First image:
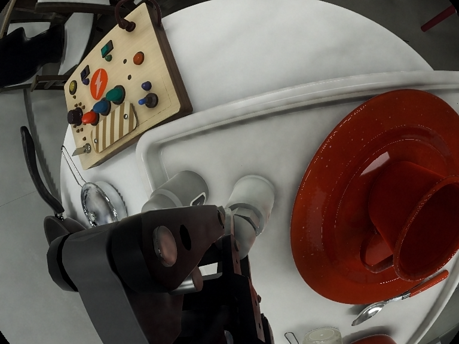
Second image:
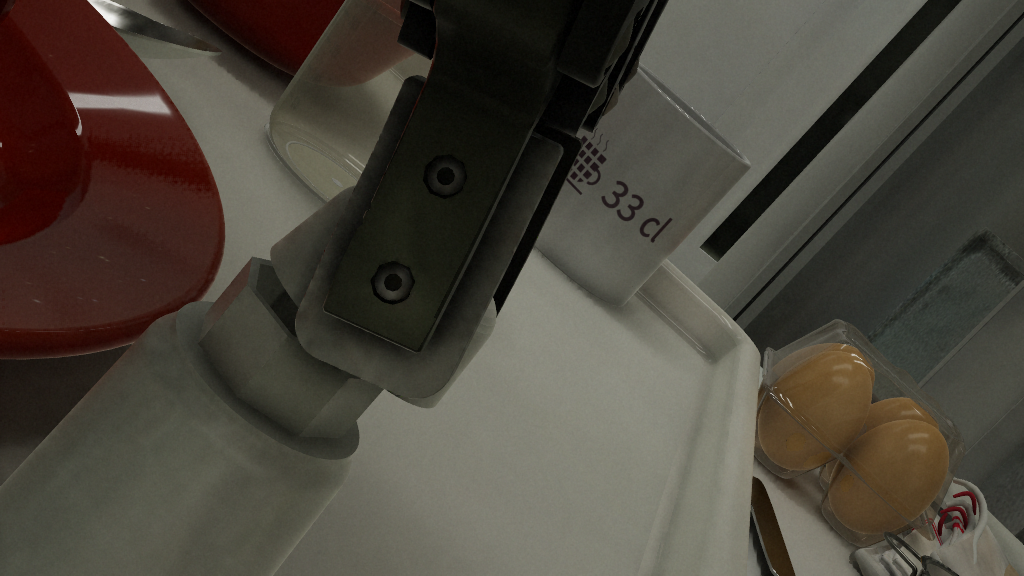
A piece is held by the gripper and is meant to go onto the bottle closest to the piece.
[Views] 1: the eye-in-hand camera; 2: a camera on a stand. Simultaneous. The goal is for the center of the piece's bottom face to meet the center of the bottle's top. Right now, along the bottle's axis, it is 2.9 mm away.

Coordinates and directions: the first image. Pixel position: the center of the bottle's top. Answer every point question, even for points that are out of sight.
(239, 230)

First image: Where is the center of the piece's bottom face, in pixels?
(233, 233)

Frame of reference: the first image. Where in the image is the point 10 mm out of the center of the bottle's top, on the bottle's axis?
(236, 238)

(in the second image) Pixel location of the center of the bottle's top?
(320, 319)

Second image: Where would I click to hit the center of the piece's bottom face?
(356, 324)

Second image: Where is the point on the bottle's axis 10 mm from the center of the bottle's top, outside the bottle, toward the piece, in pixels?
(364, 267)

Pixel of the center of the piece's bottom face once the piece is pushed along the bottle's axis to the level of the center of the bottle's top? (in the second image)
(344, 338)

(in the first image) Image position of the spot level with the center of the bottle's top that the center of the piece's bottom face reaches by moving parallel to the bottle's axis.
(234, 231)

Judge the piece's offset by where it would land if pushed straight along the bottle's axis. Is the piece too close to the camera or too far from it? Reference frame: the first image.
Too far

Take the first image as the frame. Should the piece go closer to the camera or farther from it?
Closer

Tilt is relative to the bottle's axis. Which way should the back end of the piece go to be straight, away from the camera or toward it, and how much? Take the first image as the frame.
Toward the camera, 6 degrees.
